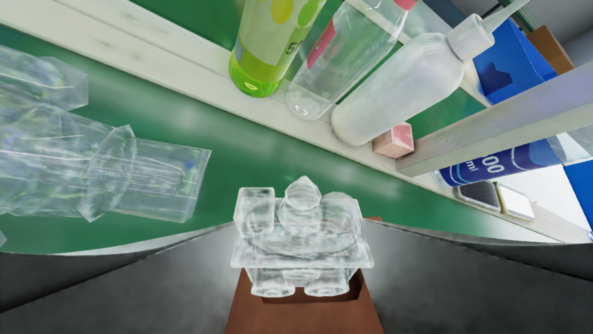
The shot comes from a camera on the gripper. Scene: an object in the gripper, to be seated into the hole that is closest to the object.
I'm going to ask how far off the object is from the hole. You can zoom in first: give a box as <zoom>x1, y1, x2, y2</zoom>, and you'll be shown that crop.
<zoom>180, 94, 420, 334</zoom>
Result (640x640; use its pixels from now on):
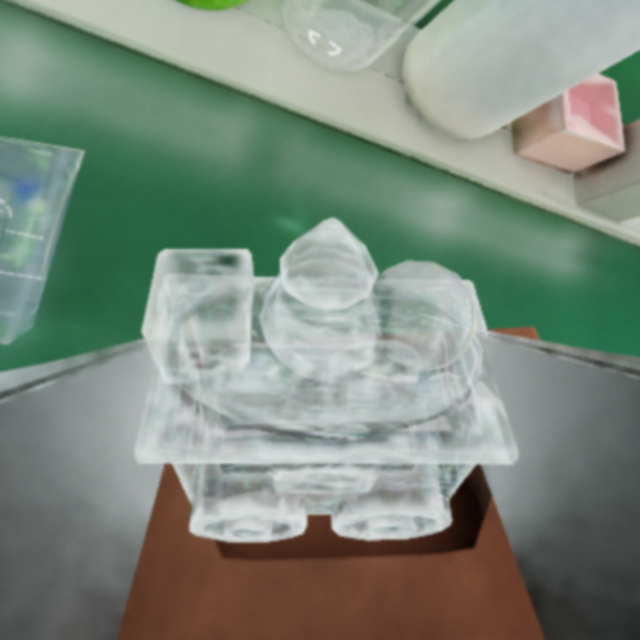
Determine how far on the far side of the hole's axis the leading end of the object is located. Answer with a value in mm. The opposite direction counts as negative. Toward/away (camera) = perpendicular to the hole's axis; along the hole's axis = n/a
1
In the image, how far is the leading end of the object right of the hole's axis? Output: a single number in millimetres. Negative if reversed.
-6
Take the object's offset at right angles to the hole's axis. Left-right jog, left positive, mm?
-6 mm
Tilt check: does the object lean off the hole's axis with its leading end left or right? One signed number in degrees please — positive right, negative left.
-3
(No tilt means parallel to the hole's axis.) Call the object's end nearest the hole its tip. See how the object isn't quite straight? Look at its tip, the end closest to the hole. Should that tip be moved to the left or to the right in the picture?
Right
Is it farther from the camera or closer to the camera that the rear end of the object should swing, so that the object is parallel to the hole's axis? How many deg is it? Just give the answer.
10 degrees farther
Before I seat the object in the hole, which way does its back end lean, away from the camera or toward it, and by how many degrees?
Toward the camera, by 10 degrees.
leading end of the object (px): (317, 456)
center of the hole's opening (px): (343, 467)
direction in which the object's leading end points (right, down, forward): [0.01, 0.70, 0.71]
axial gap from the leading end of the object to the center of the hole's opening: 4 mm
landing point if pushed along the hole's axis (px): (317, 465)
